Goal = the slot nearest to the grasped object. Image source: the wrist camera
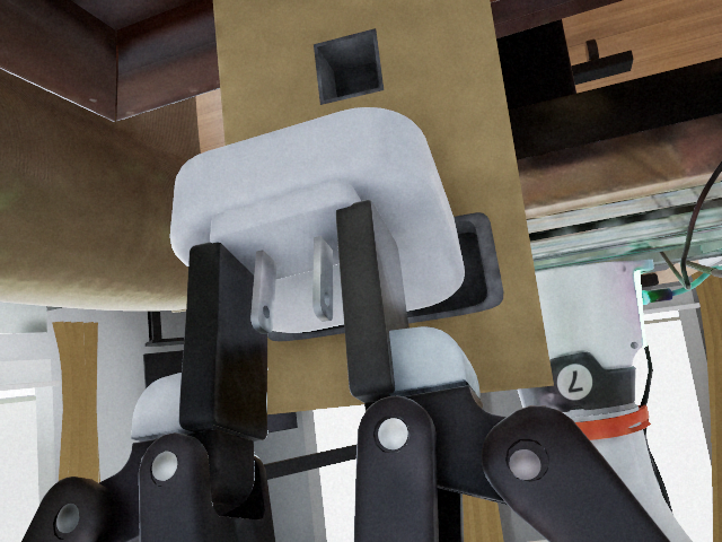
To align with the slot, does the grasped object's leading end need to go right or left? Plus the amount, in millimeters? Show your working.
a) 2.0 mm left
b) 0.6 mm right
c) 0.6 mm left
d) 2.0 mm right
Leading end at (363, 288), slot at (373, 279)
Gap along the axis ≈ 9.9 mm
Pushed straight in, it lands at (371, 292)
Its miss has a component of 2.0 px left
Scale that way ≈ 3.22 px/mm
Offset = 2.0 / 3.22 = 0.6 mm
Answer: b

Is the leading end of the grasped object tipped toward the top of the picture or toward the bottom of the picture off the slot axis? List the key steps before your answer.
Leading end at (363, 288)
50 mm back along its center line: (290, 193)
If it were straight, that would be at (302, 266)
The difference has a component of 76.5 px toward the top of the picture
At about 4.72 px/mm, that's 76.5 / 4.72 = 16.2 mm
Its rear end leans asin(16.2 / 50) = 19° that way, so its leading end points toward the bottom of the picture
Answer: Down

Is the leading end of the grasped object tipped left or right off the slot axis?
Right

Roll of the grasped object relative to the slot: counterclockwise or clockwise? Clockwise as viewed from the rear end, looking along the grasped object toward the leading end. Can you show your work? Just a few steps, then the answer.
Across its leading end, its midline runs from (293, 303) to (439, 273)
Matched to the slot, that would run from (293, 300) to (439, 276)
So it's rolled about 2° counterclockwise
Answer: Counterclockwise

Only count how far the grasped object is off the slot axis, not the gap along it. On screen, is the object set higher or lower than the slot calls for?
lower

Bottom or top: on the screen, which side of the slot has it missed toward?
bottom

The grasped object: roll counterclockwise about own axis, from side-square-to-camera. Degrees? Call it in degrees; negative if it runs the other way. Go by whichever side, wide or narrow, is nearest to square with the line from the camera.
-30

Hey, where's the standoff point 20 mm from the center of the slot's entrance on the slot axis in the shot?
(356, 271)

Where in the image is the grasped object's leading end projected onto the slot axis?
(365, 275)
